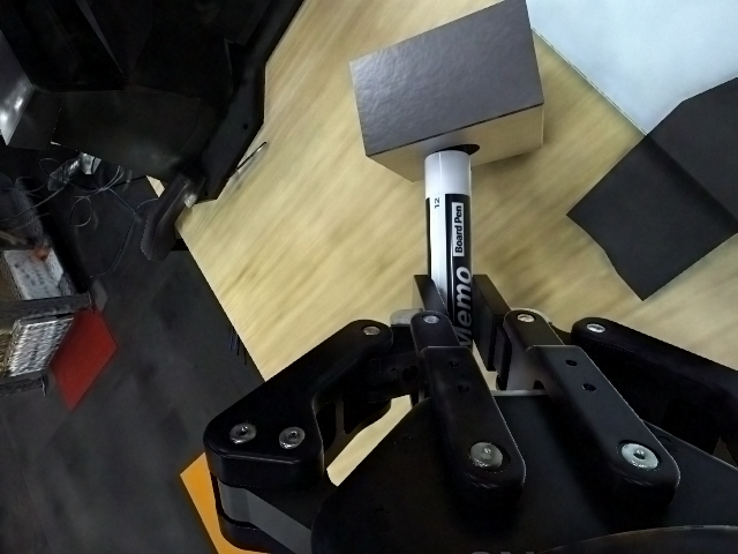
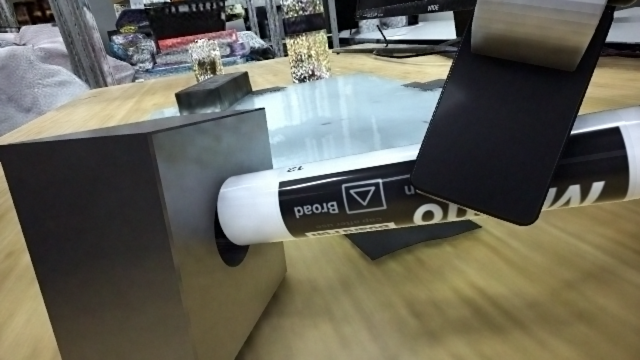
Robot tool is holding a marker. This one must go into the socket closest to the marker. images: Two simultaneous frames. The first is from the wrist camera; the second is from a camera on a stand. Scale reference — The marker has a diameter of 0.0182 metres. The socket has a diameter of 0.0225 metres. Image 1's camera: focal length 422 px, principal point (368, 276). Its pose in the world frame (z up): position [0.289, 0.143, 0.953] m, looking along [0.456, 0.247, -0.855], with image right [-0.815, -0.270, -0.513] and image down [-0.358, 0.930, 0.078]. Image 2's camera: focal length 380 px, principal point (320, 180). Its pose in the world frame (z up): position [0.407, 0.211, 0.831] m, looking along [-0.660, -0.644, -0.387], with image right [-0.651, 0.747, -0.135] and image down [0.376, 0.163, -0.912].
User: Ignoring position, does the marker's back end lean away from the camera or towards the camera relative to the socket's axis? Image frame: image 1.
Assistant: towards

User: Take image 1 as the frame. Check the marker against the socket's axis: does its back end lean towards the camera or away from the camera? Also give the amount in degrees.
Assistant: towards, 7°

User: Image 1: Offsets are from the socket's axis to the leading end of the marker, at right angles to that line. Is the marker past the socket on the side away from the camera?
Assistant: No

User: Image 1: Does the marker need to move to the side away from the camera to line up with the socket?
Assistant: Yes

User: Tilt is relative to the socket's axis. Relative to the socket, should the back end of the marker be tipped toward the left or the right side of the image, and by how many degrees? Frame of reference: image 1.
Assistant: Toward the right side, 8 degrees

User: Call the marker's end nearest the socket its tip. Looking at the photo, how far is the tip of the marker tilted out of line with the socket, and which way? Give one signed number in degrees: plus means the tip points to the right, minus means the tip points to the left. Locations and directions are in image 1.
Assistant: 8°
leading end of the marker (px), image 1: (447, 158)
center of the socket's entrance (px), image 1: (452, 154)
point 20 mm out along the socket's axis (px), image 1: (460, 201)
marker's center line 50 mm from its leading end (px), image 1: (449, 281)
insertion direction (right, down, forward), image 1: [-0.17, -0.98, 0.01]
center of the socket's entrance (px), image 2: (235, 224)
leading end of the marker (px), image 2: (237, 210)
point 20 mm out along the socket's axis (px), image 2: (306, 222)
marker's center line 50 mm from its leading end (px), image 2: (434, 181)
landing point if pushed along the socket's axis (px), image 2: (229, 210)
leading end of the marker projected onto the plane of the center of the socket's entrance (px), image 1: (446, 152)
